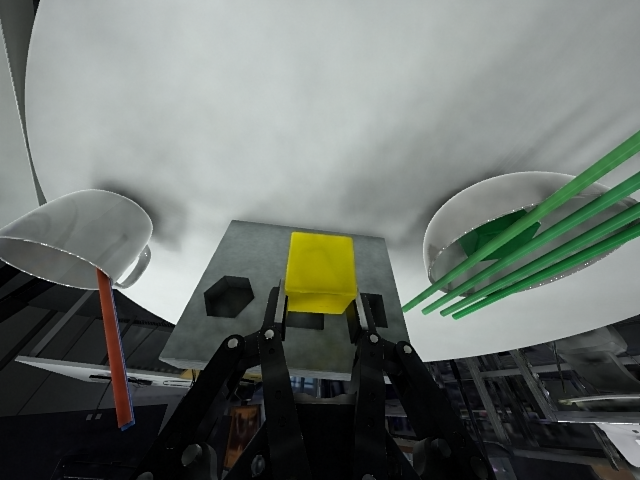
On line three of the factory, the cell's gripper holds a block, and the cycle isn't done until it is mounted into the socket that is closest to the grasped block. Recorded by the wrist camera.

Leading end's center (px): [315, 285]
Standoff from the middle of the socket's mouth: 30.0 mm
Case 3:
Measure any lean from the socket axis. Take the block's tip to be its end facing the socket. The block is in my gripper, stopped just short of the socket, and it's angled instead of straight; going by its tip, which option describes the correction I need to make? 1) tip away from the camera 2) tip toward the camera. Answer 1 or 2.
2
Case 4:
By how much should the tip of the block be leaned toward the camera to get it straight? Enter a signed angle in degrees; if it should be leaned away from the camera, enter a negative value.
7°
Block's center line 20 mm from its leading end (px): [317, 277]
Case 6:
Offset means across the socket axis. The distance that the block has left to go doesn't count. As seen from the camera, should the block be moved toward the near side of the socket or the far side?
near
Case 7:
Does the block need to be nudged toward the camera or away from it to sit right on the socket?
Toward it
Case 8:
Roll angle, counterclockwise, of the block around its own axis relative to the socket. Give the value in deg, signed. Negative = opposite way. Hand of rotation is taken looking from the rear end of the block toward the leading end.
+2
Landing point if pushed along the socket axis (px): [312, 299]
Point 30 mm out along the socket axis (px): [301, 288]
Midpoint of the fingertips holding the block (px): [317, 287]
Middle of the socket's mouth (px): [300, 302]
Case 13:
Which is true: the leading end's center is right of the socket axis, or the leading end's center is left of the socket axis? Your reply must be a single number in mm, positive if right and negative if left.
+11.8
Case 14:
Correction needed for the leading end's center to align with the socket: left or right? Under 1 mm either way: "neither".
Left
